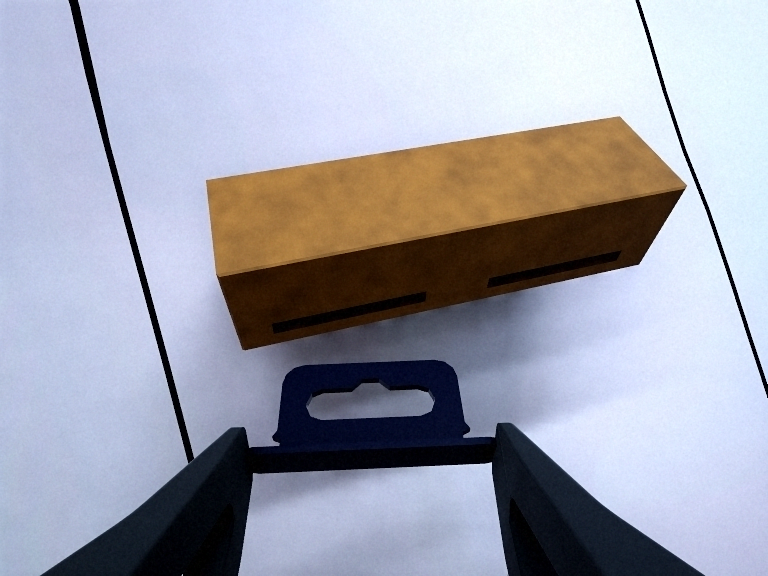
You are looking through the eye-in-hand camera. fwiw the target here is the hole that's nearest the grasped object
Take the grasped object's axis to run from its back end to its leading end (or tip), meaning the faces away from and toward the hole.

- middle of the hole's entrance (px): (351, 312)
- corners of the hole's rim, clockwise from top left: (271, 324), (426, 291), (425, 301), (273, 333)
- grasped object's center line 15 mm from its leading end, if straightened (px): (386, 420)
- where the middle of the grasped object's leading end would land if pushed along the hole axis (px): (348, 295)
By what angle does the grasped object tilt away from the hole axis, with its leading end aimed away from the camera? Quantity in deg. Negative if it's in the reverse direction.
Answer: 7
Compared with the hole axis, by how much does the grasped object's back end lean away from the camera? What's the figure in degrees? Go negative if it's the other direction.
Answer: -7
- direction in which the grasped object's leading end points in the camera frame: [-0.04, -0.72, 0.69]
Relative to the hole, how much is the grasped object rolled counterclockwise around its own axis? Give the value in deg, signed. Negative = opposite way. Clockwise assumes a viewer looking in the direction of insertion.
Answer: 1
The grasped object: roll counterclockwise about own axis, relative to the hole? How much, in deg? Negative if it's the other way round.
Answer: 1
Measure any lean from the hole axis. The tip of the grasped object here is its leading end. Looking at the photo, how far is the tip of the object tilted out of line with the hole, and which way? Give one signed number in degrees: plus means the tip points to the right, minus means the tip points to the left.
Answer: 13°
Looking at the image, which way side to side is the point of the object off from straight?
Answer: Right
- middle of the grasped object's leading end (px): (369, 364)
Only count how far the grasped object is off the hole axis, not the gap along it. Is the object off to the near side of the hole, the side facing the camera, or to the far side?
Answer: near
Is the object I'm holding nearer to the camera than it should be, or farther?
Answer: It's nearer than it should be.
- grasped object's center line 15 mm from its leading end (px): (371, 419)
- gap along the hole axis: 21.8 mm
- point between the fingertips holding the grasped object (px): (371, 447)
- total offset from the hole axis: 7.6 mm
